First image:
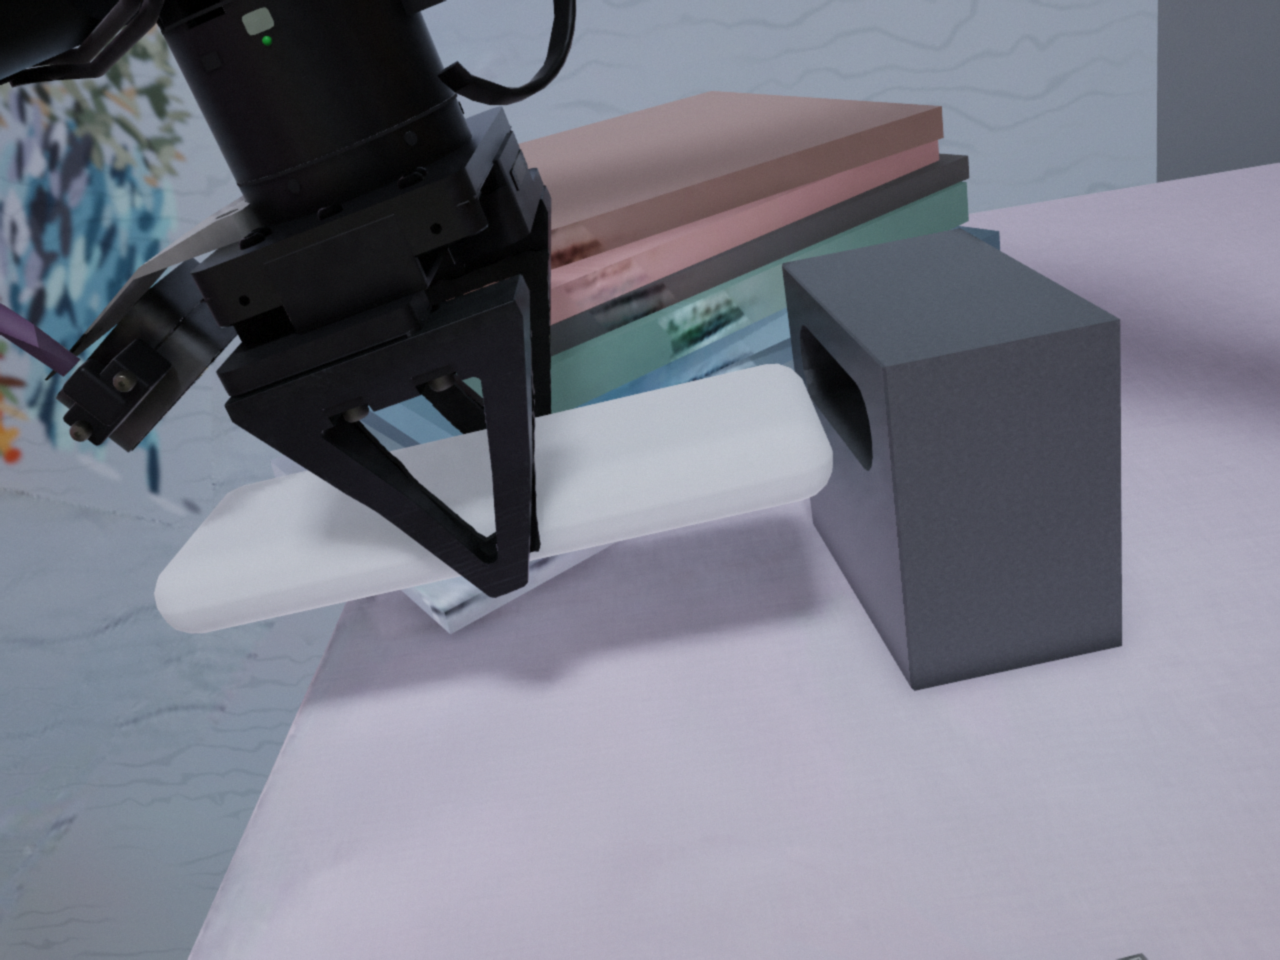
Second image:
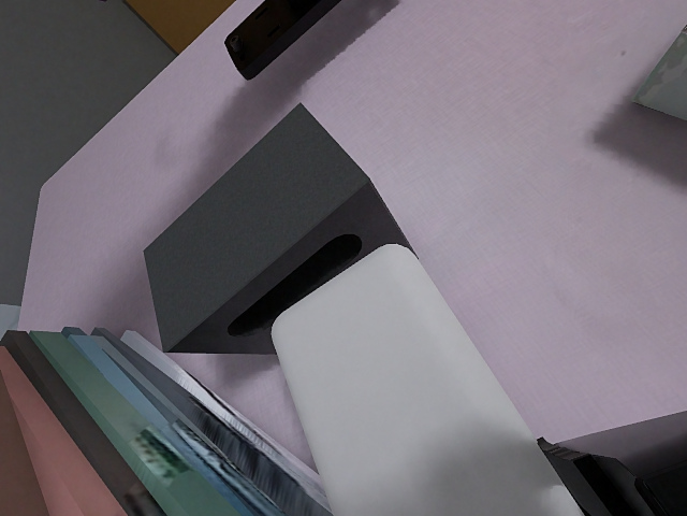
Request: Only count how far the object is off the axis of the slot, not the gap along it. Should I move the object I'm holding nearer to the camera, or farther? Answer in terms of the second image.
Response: I should move it farther.
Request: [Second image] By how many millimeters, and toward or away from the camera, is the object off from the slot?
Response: 5.2 mm toward the camera.
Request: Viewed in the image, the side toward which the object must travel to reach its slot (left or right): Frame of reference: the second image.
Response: Left
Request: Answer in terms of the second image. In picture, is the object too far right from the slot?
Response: Yes
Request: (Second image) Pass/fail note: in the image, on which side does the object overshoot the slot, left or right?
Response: Right
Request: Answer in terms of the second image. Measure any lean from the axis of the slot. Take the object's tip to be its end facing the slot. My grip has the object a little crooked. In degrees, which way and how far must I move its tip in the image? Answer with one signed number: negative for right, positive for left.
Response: 5°
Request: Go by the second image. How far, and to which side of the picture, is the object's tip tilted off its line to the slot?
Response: 5° to the right
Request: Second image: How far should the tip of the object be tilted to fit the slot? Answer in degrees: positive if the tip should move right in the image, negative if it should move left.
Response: -5°
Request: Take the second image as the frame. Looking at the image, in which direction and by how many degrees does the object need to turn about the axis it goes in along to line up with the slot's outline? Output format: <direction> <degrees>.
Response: clockwise 3
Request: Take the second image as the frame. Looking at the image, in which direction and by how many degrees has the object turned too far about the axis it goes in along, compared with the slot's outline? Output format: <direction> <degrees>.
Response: counterclockwise 3
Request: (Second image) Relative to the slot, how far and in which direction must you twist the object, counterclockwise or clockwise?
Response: Twist it 3° clockwise.
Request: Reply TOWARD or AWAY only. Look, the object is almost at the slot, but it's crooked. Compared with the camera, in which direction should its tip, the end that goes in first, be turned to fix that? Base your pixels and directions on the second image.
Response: AWAY
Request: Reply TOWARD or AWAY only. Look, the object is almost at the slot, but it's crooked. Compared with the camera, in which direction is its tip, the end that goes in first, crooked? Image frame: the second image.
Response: TOWARD
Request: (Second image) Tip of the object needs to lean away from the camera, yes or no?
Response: Yes
